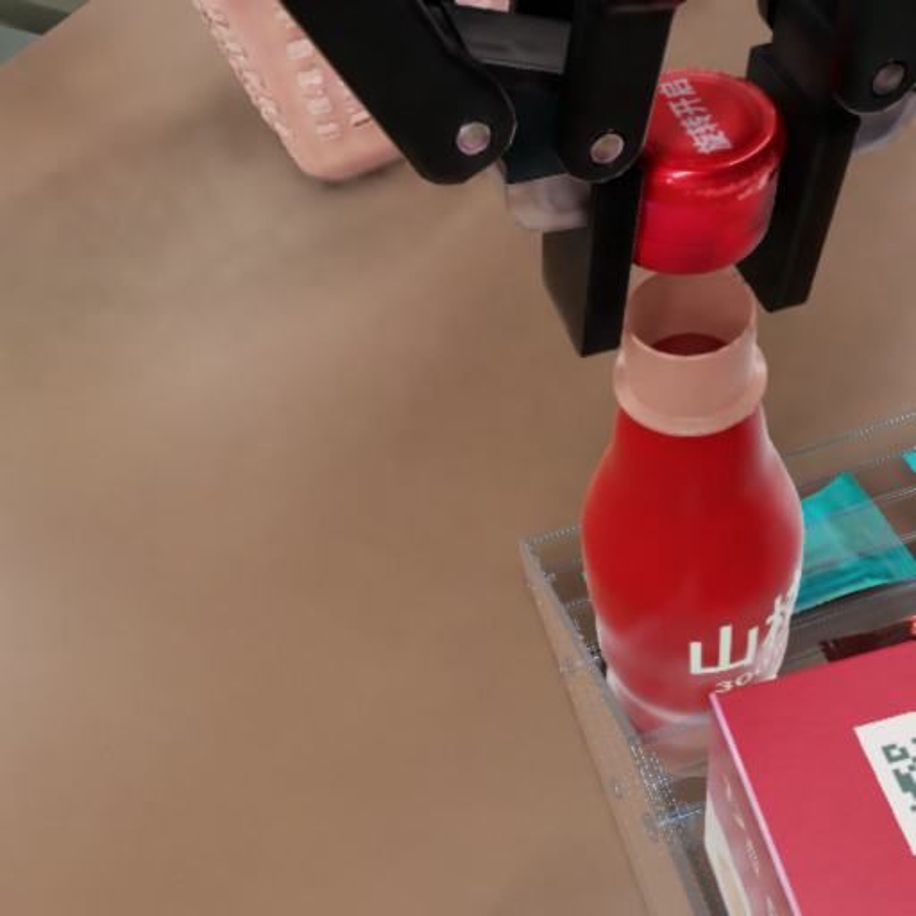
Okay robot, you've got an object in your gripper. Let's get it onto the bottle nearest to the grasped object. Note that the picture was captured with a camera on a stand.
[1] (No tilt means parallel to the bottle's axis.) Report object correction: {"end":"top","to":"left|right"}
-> {"end":"top","to":"left"}

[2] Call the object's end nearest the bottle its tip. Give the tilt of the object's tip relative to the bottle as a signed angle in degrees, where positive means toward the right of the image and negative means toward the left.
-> -6.1°

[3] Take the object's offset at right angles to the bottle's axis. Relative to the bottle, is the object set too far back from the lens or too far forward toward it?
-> Too far back from the lens, 3.9 mm.

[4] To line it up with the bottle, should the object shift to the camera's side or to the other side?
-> the camera's side

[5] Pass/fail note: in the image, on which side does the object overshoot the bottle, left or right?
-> Left

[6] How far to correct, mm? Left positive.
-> -1.4 mm
